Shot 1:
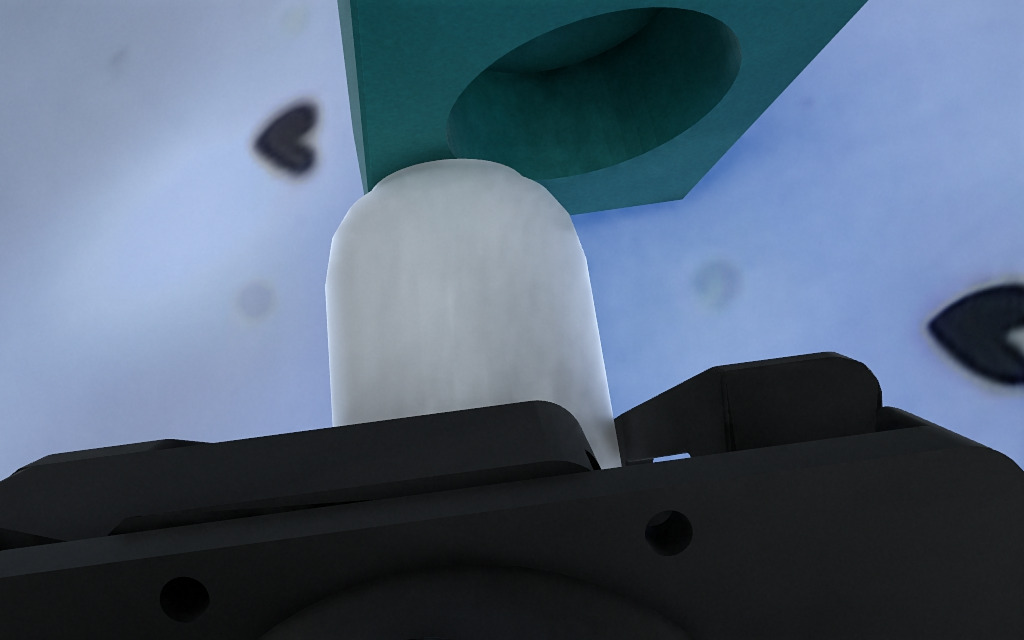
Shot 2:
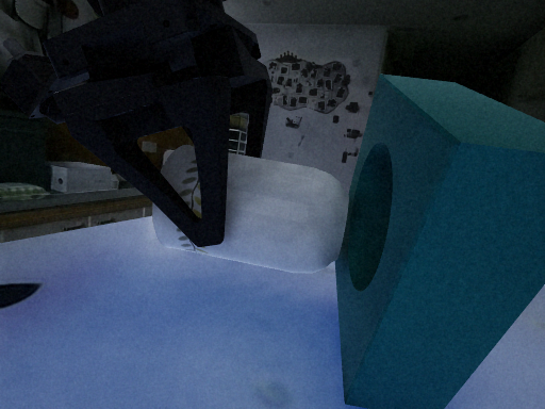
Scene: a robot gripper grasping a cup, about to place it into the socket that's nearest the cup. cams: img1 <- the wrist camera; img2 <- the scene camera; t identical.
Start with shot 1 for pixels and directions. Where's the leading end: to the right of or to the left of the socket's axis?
left
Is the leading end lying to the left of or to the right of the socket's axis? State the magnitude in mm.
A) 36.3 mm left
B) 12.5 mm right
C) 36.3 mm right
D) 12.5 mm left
A
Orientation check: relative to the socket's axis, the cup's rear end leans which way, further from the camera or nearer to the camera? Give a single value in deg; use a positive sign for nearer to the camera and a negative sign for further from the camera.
1
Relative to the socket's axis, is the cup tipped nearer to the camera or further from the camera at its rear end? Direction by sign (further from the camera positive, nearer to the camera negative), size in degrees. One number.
-1
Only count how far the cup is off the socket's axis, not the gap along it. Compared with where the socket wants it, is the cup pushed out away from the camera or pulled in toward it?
Pushed out
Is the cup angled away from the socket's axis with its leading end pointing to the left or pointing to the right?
right
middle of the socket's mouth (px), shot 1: (591, 110)
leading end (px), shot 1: (448, 195)
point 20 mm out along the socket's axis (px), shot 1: (614, 195)
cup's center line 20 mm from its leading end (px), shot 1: (457, 273)
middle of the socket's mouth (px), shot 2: (365, 215)
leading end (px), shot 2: (341, 227)
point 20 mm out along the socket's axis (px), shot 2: (319, 209)
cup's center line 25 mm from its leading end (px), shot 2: (298, 218)
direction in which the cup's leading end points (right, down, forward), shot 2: [0.97, 0.18, -0.14]
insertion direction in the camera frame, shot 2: [0.99, 0.14, -0.06]
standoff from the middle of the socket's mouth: 2.6 mm
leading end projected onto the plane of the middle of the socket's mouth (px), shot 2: (346, 227)
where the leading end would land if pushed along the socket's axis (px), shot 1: (446, 185)
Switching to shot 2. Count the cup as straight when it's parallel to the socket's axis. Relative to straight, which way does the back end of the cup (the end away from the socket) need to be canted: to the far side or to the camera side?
Camera side
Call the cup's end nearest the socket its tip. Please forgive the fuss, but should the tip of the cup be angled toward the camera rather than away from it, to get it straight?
No
